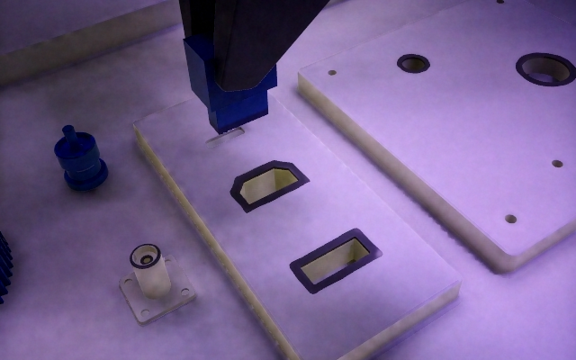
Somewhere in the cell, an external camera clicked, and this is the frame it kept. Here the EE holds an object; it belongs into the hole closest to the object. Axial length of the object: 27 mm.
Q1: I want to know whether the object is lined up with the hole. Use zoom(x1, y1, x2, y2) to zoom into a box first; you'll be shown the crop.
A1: zoom(170, 80, 330, 240)
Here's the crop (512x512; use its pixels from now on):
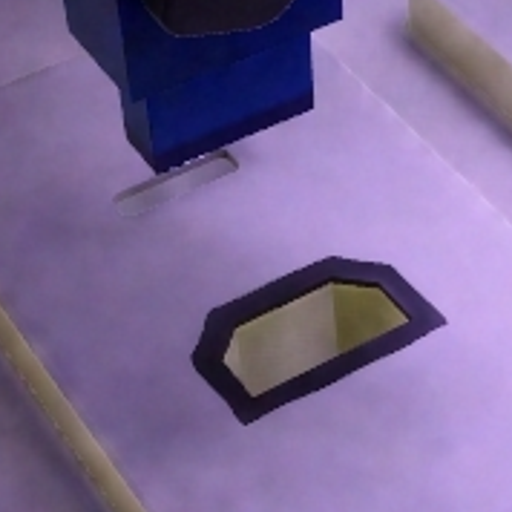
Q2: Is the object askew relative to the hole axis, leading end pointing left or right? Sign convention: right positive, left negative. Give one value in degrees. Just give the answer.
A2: -1.6
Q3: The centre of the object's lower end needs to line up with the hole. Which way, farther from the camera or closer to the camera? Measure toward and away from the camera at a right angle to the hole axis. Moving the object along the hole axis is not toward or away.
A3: Closer
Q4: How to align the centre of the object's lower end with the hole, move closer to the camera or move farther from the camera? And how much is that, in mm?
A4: Closer, 3.0 mm
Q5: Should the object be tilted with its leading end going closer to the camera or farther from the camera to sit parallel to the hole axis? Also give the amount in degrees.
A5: Closer, 0.6°
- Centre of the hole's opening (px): (308, 327)
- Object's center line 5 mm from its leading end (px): (211, 73)
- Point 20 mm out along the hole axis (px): (292, 176)
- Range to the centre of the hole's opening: 18.8 cm
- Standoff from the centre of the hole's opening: 25.5 mm
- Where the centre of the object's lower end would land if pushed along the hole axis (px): (243, 314)
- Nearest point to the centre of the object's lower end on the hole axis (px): (287, 130)
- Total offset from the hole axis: 7.0 mm
